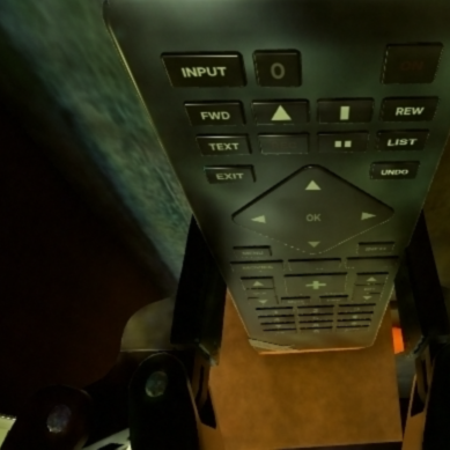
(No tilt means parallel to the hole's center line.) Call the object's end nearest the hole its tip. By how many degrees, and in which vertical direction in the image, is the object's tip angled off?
17.2° down

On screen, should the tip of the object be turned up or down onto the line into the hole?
up
